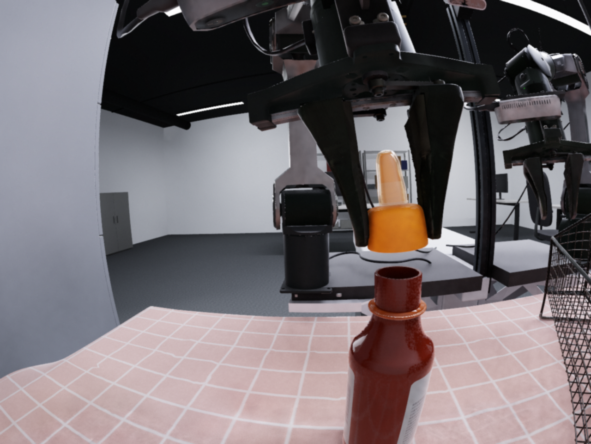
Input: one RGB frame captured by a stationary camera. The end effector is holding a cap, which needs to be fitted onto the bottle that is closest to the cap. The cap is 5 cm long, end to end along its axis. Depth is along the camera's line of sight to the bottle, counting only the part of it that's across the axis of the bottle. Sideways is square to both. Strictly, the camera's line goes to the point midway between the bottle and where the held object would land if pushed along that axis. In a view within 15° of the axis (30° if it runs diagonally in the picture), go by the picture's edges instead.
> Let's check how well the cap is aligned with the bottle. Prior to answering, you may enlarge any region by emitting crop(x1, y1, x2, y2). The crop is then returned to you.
crop(330, 110, 520, 300)
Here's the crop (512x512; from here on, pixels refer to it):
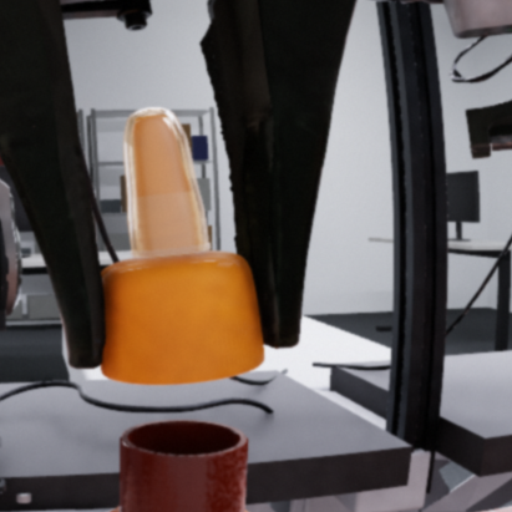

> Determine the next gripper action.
Tilt the cap's top 4.8° to the right, pivoting on its lower end. Move the cap 5 mm nearer to the camera. Then push it straight on.

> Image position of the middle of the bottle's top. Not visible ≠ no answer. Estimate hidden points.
(184, 436)

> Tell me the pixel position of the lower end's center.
(183, 366)

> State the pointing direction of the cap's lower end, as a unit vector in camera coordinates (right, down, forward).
[0.13, 0.99, 0.08]

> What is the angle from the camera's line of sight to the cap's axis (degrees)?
78.5

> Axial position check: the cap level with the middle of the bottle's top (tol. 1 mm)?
no

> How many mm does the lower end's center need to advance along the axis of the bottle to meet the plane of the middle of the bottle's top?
13 mm

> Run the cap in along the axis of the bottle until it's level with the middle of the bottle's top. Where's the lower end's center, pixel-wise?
(181, 428)

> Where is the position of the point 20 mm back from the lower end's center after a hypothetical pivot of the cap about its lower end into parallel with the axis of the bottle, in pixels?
(182, 262)
